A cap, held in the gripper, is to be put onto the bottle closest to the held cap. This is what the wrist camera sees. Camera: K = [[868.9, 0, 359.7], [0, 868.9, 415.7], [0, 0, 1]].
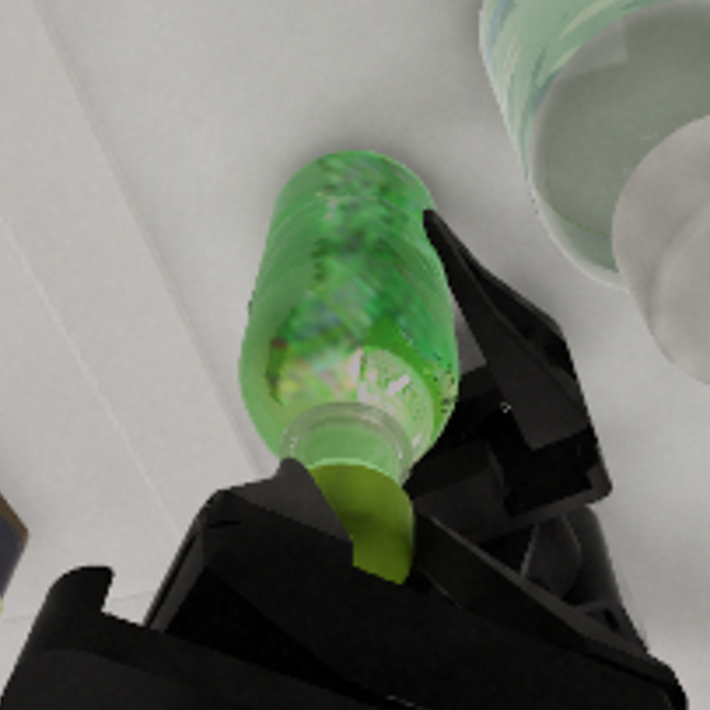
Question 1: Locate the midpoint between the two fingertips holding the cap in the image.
(345, 509)

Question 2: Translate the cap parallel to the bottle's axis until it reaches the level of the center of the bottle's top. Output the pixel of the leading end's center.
(345, 494)

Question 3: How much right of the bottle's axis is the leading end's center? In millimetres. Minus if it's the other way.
+0.4

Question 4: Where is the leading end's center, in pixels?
(344, 516)

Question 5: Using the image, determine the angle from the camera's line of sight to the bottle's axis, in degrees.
42.0°

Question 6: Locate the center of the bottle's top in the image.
(343, 501)

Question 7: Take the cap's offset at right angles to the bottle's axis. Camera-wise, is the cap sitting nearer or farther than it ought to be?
nearer

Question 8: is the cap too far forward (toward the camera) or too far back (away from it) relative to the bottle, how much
too far forward, 2.0 mm

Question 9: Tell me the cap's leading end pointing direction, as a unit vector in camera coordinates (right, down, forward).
[0.03, -0.59, 0.81]

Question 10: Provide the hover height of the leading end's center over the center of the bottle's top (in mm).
7.2 mm
